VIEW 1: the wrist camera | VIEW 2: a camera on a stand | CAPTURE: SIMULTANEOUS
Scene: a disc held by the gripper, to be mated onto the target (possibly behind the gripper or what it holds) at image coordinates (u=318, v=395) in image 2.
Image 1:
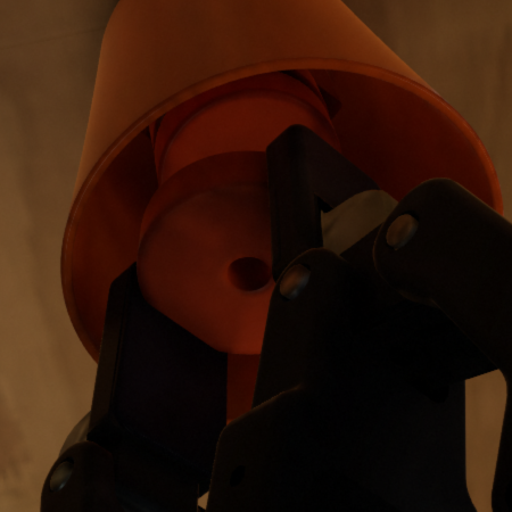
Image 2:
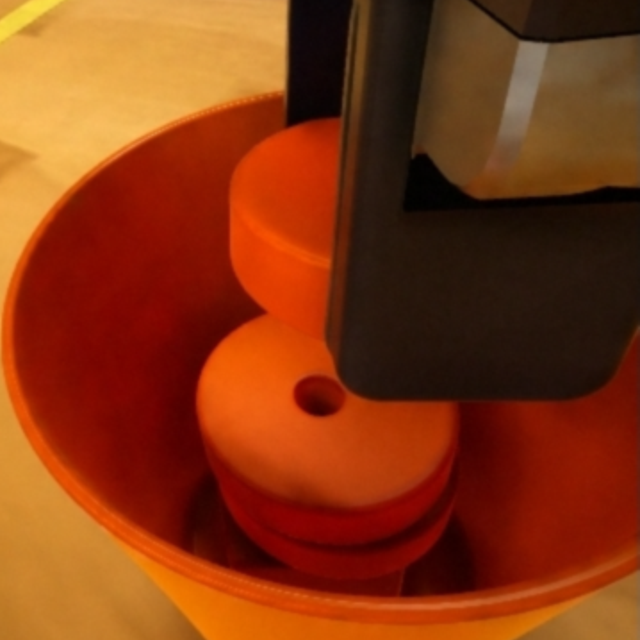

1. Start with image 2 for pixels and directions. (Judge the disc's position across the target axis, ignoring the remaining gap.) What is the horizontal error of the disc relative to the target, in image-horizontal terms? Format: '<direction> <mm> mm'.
right 8.2 mm

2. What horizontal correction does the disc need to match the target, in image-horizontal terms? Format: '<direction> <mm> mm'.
left 8.2 mm

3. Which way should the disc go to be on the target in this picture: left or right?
left

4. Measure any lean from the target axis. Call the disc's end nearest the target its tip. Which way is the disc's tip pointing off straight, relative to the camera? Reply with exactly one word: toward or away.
toward

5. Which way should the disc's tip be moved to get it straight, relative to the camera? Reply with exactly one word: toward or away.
away

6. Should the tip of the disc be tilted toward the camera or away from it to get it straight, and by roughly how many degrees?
Away from the camera, 9°

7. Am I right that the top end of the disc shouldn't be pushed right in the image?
Yes

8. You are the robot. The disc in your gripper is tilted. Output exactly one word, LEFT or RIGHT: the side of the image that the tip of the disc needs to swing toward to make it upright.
RIGHT

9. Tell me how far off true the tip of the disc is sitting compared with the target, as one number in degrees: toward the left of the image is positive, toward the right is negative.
3°
